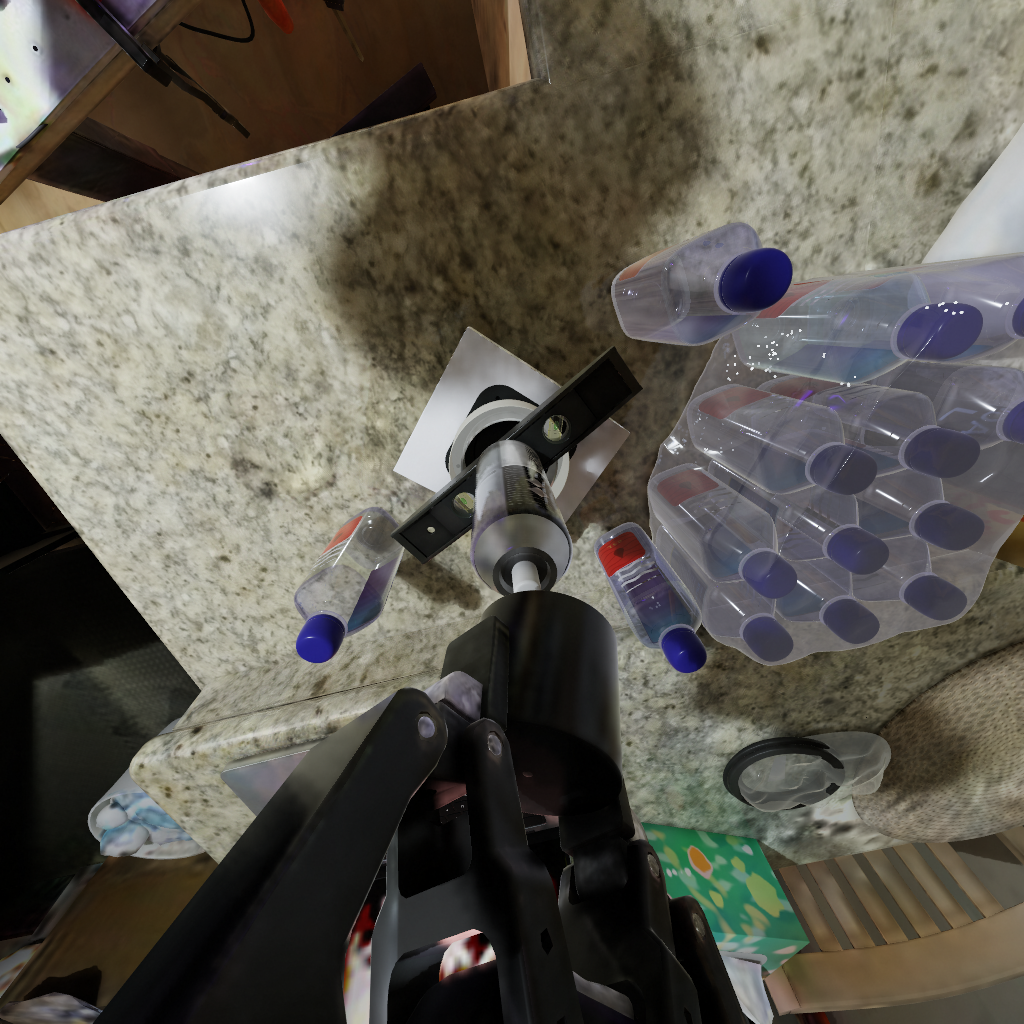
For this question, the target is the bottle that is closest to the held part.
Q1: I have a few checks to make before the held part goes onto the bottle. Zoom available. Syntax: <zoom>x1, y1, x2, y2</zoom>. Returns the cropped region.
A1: <zoom>420, 540, 670, 790</zoom>
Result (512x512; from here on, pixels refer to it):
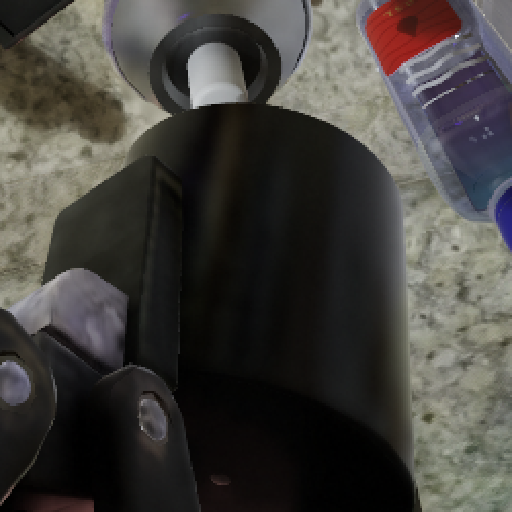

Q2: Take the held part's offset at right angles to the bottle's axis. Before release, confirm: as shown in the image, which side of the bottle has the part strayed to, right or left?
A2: Right

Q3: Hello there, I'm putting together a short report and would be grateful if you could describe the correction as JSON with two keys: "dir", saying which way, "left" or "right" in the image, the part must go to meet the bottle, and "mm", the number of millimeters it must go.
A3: {"dir": "left", "mm": 4}

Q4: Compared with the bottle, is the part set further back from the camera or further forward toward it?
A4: Further back

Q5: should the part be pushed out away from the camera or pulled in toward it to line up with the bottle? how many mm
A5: pulled in toward the camera, 2 mm

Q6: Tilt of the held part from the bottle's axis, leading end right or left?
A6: Right

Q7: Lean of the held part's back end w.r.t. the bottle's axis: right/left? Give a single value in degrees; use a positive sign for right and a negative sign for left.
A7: -15

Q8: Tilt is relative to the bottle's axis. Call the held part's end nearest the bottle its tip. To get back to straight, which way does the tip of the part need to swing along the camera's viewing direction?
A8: Away from the camera

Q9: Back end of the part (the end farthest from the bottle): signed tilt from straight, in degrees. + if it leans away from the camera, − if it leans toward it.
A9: 7°

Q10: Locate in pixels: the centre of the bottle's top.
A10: (220, 109)

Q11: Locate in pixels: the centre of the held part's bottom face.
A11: (257, 207)

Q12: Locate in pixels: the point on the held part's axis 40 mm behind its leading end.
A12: (227, 431)

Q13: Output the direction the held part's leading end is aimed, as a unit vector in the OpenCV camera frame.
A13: [0.17, -0.54, 0.82]

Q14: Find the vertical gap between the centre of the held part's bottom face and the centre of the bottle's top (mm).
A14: 28 mm

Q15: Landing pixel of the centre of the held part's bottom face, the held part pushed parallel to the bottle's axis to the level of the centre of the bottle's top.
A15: (240, 114)

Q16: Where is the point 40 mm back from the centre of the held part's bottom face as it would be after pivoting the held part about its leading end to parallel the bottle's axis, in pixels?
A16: (295, 409)
